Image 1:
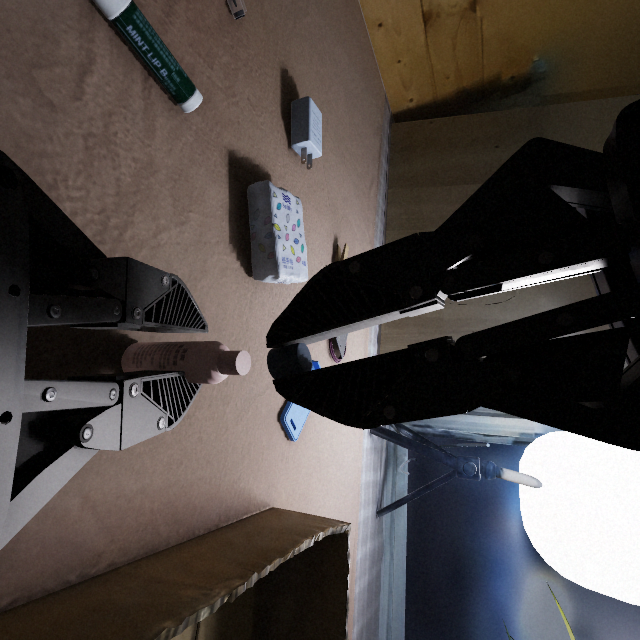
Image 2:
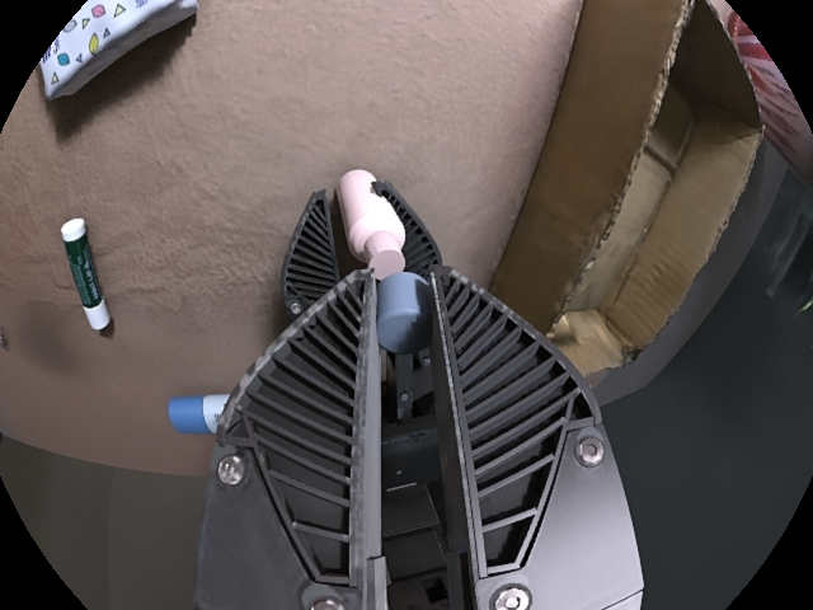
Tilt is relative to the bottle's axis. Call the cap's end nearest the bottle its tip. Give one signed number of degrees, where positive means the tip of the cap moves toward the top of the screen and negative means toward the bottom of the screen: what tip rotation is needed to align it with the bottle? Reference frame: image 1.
12.9

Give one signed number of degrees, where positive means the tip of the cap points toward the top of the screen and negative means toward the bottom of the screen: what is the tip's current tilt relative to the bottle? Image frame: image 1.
-12.9

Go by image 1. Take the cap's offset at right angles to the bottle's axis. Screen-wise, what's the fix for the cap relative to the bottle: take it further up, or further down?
Take it further up on the screen.

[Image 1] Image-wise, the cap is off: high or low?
Low

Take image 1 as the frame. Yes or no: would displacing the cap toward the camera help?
Yes

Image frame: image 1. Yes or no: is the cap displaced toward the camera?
No
